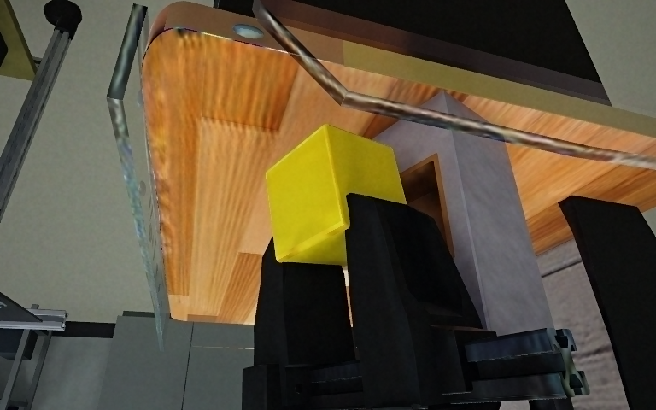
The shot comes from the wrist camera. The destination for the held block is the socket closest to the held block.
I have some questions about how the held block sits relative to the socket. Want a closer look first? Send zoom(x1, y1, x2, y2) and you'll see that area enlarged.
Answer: zoom(270, 70, 500, 300)
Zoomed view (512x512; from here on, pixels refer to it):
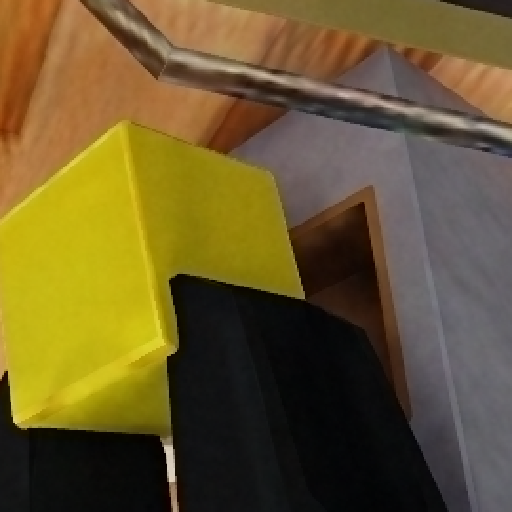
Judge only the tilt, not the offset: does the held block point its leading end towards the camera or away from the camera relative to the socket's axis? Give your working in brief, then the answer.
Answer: If it were straight, the held block would be seen about 50° from end-on
It's seen about 44° from end-on
Its back end leans 50 - 44 = 6° towards the camera, so its leading end points away from the camera
Answer: Away
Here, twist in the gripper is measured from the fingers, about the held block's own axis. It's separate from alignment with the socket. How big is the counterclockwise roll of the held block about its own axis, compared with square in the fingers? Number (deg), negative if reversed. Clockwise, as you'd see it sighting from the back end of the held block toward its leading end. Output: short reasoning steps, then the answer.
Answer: Across its leading end, its midline runs from (201, 218) to (243, 409)
Square in the fingers, that would run from (203, 216) to (241, 410)
So it's rolled about 2° counterclockwise
Answer: 2
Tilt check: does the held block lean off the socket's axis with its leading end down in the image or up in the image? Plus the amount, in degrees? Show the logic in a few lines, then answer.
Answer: Leading end at (221, 309)
20 mm back along its center line: (113, 289)
If it were straight, that would be at (110, 267)
The difference has a component of 19.3 px down in the image
At about 7.75 px/mm, that's 19.3 / 7.75 = 2.5 mm
Its back end leans asin(2.5 / 20) = 7° that way, so its leading end points up in the image
Answer: Up, 7 degrees
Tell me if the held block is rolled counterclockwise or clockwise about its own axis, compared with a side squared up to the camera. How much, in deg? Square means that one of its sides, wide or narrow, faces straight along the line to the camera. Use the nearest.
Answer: Counterclockwise, 31 degrees
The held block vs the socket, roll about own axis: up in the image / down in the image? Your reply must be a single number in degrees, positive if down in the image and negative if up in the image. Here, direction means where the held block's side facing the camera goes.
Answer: -2
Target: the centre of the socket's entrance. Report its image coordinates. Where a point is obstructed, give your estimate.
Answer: (292, 339)
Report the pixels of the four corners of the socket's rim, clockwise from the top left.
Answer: (212, 284), (364, 199), (398, 411), (224, 472)
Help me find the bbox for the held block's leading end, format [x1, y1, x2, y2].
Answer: [137, 169, 327, 441]
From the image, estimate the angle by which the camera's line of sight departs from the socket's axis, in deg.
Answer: 46 degrees
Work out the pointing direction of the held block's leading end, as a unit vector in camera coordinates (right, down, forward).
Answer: [0.75, 0.14, 0.64]
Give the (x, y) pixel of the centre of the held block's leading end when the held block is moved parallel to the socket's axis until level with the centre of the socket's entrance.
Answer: (294, 337)
